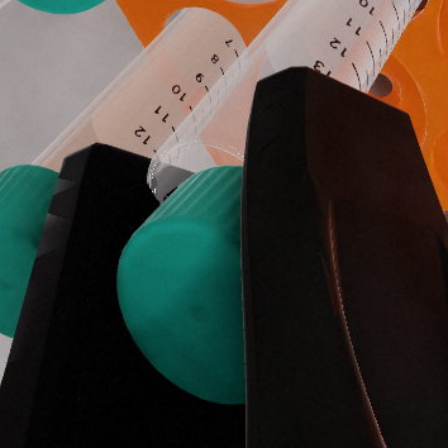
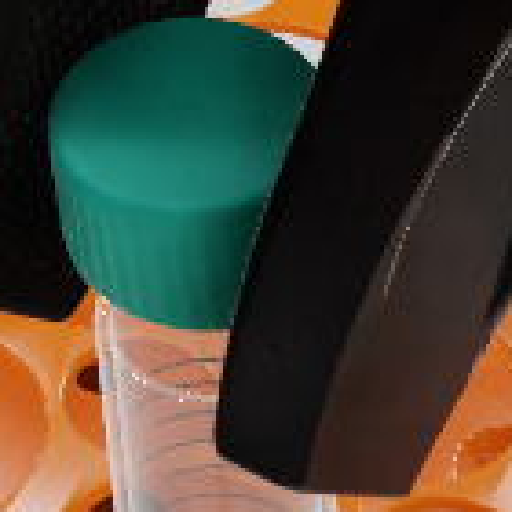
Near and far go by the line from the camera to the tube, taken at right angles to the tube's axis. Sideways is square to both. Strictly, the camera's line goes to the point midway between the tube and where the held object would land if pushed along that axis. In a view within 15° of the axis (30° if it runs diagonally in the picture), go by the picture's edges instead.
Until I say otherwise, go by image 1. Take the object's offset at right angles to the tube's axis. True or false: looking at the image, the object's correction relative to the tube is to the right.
False
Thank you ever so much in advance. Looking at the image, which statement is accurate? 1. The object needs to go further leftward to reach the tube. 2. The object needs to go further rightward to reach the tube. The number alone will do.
1
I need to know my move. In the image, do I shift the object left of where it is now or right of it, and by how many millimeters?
Left of it, 6.7 mm
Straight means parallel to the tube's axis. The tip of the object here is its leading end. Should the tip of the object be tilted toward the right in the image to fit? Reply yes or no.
no
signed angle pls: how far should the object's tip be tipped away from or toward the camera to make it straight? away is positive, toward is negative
-5°
